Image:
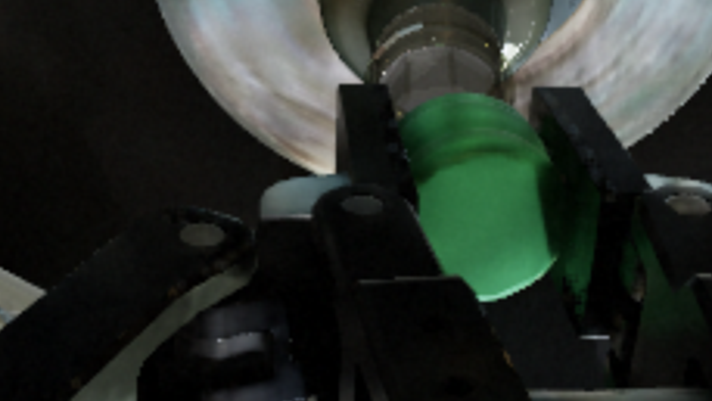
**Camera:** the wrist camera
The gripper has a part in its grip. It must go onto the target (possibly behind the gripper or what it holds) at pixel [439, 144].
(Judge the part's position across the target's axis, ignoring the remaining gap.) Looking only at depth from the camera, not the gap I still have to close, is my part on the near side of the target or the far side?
It's on the far side.
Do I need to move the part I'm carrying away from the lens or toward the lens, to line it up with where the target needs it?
I need to move it toward the lens.
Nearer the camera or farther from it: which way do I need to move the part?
Nearer the camera.
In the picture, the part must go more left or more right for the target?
More left
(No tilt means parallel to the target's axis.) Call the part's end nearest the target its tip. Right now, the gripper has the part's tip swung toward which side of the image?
Left
